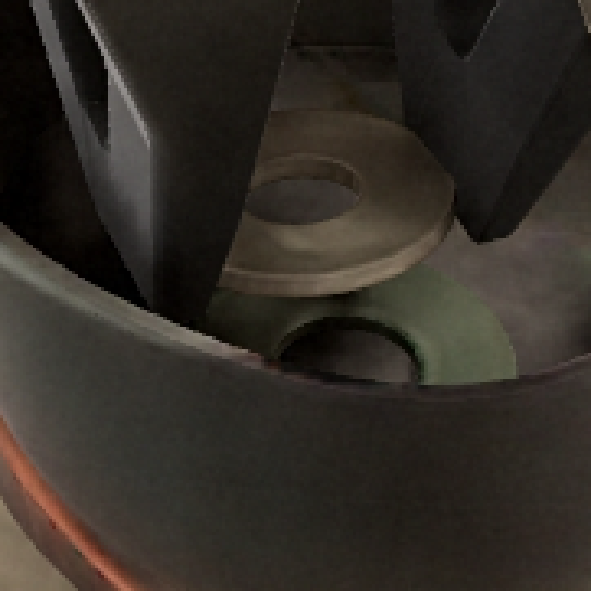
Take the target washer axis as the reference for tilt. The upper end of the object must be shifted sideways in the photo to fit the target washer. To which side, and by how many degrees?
Right, 4°

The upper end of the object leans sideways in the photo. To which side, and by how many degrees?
Left, 4°

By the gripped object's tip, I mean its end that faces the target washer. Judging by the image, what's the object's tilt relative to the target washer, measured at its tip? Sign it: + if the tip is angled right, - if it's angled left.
4°

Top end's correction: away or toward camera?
toward

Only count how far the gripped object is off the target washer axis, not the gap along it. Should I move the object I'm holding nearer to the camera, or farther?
I should move it nearer.

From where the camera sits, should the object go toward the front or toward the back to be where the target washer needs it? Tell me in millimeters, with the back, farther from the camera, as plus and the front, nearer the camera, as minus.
-1.4 mm

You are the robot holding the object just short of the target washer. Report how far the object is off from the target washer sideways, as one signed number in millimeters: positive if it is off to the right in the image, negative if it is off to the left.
-3.8 mm
